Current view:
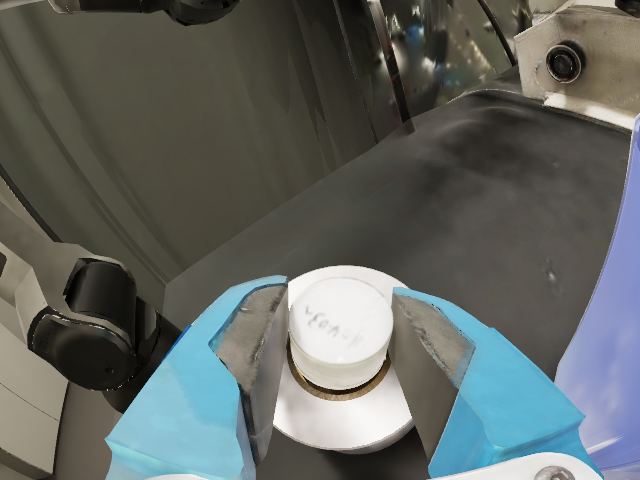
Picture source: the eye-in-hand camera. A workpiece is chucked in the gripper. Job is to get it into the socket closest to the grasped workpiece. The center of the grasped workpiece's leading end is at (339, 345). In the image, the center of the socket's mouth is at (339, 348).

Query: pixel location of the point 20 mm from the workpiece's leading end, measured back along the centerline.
(340, 320)
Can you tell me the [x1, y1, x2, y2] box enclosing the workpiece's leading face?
[291, 306, 386, 389]
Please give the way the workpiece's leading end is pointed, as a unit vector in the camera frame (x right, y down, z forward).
[0.02, 0.73, 0.68]
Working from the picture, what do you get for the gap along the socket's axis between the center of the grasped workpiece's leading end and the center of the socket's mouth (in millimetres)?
4.9 mm
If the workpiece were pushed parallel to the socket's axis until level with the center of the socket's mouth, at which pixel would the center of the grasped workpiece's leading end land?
(339, 348)
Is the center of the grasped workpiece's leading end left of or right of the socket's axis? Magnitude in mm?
right, 0.3 mm
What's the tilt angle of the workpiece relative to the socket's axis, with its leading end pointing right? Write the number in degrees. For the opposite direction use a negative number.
-9
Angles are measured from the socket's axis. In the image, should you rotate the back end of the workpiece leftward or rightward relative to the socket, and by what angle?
Leftward, 9°
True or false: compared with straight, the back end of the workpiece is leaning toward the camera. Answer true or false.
false
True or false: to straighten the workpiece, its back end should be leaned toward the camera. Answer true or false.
true
